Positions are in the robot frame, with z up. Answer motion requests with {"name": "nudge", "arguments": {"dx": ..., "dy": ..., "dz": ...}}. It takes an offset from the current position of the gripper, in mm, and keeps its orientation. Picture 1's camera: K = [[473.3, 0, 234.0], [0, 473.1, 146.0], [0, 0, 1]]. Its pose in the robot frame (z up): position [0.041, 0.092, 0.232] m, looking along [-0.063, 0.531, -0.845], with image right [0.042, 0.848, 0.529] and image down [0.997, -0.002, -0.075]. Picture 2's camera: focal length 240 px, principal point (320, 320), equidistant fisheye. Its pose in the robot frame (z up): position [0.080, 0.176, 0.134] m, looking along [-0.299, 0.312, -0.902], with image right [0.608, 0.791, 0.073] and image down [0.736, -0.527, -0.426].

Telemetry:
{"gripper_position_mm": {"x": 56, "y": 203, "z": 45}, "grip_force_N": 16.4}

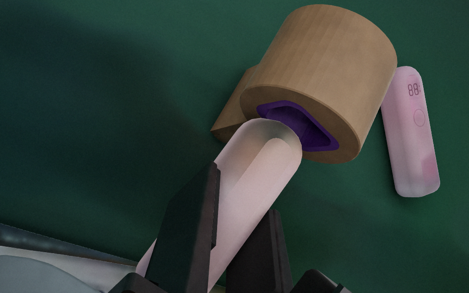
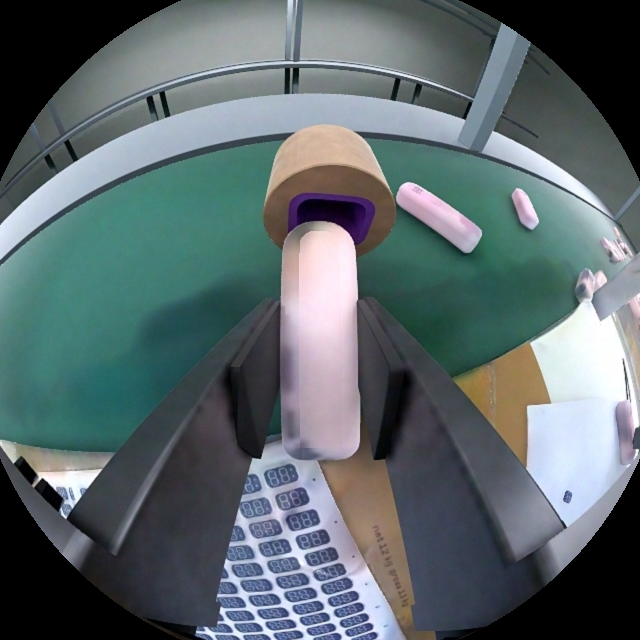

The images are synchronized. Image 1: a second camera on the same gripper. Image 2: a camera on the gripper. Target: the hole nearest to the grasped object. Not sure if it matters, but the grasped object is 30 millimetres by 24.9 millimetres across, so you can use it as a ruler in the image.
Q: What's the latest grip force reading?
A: 16.4 N

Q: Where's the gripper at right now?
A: {"x": 56, "y": 203, "z": 45}

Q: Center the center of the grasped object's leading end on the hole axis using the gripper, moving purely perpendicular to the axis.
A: {"name": "nudge", "arguments": {"dx": 3, "dy": 4, "dz": 2}}
